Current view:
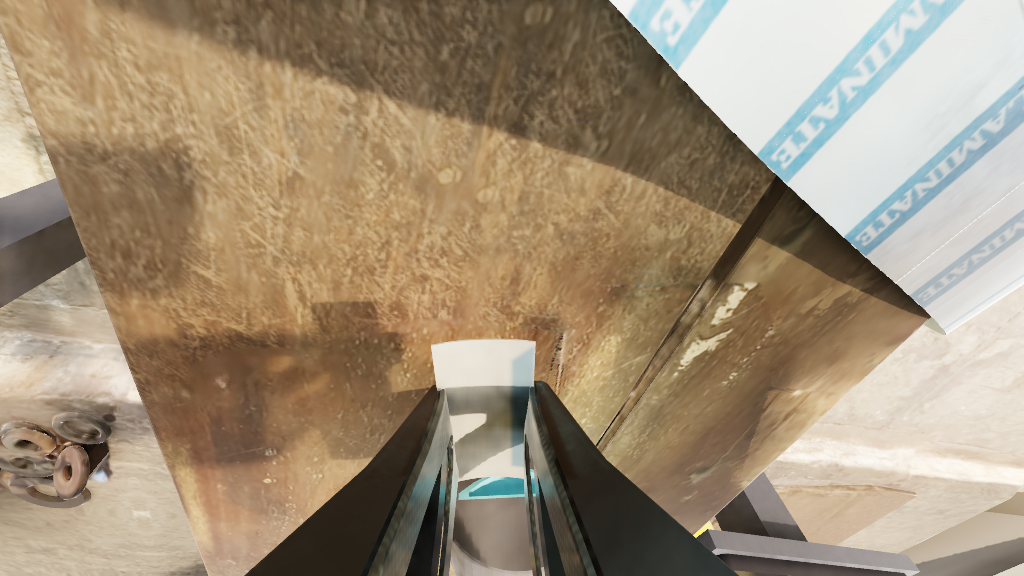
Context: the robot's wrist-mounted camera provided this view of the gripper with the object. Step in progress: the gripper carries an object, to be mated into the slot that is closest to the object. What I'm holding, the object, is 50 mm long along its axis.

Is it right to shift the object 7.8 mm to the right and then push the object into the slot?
Not yet. Swing the object's tail end 3 degrees toward the viewer, pivoting on its leading end. Then make that move, and slide it straight in.
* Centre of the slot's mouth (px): (516, 482)
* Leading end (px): (489, 478)
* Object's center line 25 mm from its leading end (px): (487, 419)
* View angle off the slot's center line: 29 degrees
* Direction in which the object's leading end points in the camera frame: [0.00, 0.86, 0.52]
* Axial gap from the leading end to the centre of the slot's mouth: 3.2 mm
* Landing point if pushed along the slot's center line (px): (490, 484)
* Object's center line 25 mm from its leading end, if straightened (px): (488, 424)
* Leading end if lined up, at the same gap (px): (517, 476)
